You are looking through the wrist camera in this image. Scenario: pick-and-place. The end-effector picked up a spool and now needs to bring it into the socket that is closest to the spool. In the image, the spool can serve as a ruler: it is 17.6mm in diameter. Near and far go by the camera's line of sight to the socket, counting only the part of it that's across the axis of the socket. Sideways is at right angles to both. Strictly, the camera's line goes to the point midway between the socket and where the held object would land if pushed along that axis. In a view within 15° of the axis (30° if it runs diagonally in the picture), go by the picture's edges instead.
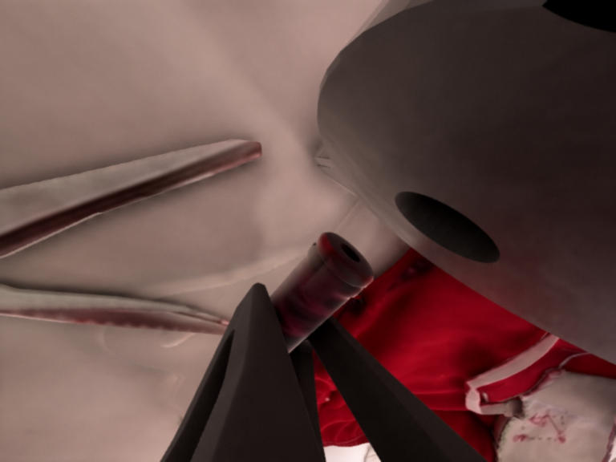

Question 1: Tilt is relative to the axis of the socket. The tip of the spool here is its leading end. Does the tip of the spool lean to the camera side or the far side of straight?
It leans to the camera side, by 14°.

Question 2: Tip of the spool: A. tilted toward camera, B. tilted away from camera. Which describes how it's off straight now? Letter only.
A

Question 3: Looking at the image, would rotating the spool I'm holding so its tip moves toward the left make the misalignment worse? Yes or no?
No

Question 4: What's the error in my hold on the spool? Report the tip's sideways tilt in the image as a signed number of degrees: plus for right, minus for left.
2°

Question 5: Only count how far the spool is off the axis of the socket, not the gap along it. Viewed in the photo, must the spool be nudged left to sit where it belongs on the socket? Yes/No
No

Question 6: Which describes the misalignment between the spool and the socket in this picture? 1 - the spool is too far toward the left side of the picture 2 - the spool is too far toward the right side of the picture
1

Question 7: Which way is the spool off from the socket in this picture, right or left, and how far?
Left, 10 mm

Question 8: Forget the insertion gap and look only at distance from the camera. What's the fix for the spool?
Move it toward the camera.

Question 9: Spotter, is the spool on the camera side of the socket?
No

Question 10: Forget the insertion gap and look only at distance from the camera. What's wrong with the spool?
Too far from the camera.
